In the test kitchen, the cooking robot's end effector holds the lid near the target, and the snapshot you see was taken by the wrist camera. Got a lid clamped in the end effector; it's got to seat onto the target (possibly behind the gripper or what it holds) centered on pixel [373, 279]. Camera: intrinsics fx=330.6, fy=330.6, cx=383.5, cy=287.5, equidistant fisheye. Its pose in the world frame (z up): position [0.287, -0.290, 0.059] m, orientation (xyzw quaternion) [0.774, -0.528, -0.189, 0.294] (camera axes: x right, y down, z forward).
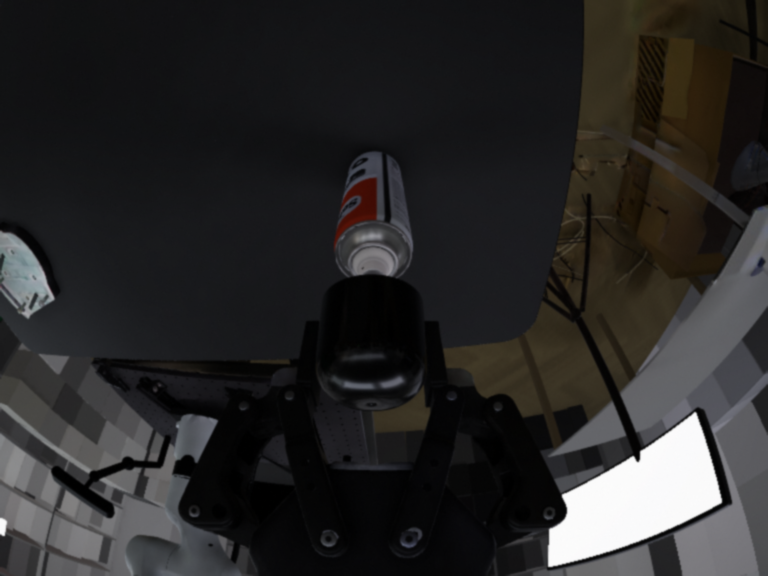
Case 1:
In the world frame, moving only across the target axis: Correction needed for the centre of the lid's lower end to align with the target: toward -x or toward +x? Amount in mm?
-x, 3.4 mm
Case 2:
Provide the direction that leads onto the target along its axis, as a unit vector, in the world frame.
[0.00, 0.00, -1.00]
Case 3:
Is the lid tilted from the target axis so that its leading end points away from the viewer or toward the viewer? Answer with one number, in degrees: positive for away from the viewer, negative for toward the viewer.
-11
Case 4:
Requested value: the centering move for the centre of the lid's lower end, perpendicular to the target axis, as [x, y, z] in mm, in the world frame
[-3.4, -1.5, 0.0]
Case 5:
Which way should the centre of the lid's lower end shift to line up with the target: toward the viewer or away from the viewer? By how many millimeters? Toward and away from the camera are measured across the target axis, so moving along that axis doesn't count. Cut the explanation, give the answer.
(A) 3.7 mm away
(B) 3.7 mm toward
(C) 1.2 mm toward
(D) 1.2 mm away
A
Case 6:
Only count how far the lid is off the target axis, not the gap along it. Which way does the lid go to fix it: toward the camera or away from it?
Away from the camera, 3.7 mm.
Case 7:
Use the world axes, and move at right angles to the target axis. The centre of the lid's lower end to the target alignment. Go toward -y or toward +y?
-y
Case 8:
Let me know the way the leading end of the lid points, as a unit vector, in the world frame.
[0.17, 0.06, -0.98]
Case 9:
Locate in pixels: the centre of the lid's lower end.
(372, 307)
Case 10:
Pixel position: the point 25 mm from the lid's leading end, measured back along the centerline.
(371, 350)
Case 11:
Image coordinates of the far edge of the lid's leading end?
(372, 333)
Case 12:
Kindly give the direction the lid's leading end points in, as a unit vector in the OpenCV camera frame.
[-0.01, -0.78, 0.62]
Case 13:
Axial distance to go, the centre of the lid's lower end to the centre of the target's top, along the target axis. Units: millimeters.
27.1 mm
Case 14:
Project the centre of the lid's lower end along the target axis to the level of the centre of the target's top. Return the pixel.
(372, 274)
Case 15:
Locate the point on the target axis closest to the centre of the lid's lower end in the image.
(372, 312)
